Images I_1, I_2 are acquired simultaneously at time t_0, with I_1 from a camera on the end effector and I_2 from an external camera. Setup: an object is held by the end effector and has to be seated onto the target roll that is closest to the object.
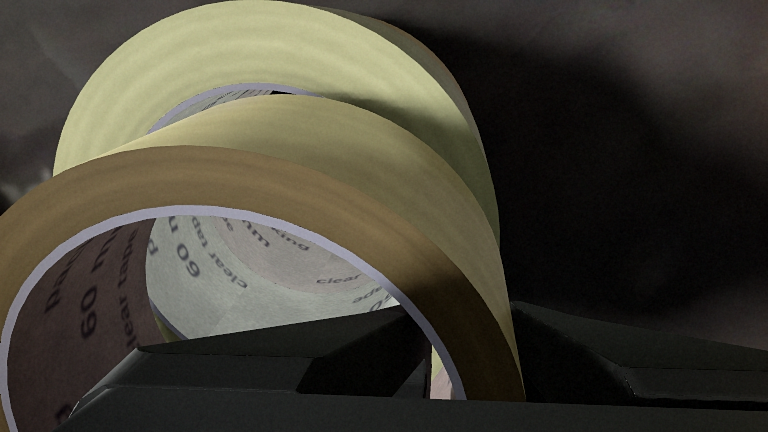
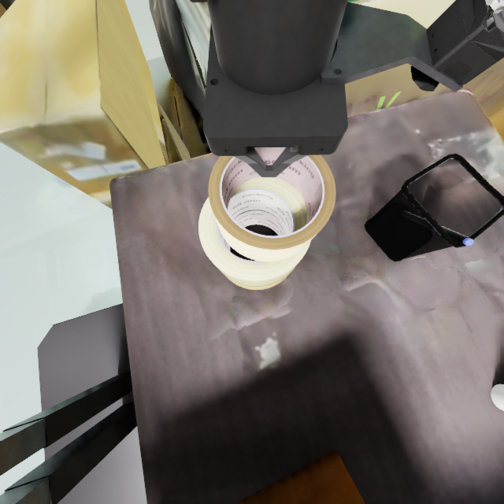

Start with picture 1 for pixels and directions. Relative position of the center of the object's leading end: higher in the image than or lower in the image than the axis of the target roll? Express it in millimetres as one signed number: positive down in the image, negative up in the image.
+10.9
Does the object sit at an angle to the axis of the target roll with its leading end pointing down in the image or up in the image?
up
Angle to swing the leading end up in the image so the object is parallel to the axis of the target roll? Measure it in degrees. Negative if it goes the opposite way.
-2
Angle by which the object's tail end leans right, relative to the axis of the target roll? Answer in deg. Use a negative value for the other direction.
0
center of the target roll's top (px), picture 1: (268, 242)
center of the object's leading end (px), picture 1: (299, 298)
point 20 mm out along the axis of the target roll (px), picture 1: (240, 275)
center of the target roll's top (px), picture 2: (255, 223)
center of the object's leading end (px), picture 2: (267, 212)
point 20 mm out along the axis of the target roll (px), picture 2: (255, 215)
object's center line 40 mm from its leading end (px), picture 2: (271, 191)
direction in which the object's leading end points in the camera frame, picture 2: [-0.01, 0.23, 0.97]
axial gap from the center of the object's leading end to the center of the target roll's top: 7.7 mm
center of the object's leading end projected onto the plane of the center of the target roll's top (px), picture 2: (267, 215)
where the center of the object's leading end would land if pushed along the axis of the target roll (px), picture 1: (306, 285)
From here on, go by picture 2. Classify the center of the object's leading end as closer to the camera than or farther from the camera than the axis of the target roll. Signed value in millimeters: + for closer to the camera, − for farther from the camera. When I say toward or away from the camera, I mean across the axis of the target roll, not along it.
-8.8
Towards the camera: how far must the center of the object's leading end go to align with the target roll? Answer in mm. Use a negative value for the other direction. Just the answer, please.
+8.8
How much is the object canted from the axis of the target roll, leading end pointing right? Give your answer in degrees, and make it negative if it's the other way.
-2
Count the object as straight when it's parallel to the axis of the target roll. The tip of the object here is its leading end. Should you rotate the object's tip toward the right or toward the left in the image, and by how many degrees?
Toward the right, 2°
